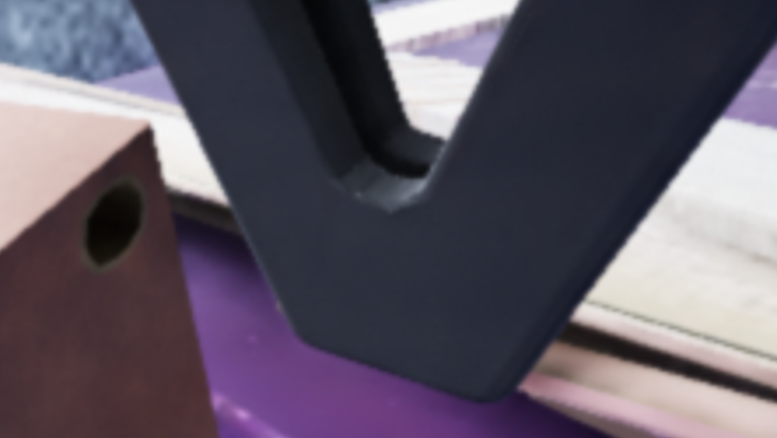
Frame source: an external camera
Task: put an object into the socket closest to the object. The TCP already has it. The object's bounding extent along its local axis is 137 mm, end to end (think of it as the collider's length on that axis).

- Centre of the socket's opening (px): (114, 223)
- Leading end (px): (289, 289)
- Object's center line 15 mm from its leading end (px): (498, 353)
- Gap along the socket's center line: 17.9 mm
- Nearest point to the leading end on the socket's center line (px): (288, 266)
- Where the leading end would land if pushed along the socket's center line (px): (117, 242)

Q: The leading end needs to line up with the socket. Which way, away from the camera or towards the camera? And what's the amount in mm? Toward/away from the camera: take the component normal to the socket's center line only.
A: 1.1 mm towards

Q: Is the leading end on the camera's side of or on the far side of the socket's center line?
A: Far side

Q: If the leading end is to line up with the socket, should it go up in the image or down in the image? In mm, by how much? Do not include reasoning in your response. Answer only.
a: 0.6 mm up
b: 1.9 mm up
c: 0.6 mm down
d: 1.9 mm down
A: b

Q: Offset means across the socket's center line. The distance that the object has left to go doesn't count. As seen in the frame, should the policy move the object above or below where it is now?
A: Above

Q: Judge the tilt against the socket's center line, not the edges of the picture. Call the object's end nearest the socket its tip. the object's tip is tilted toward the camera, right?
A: yes
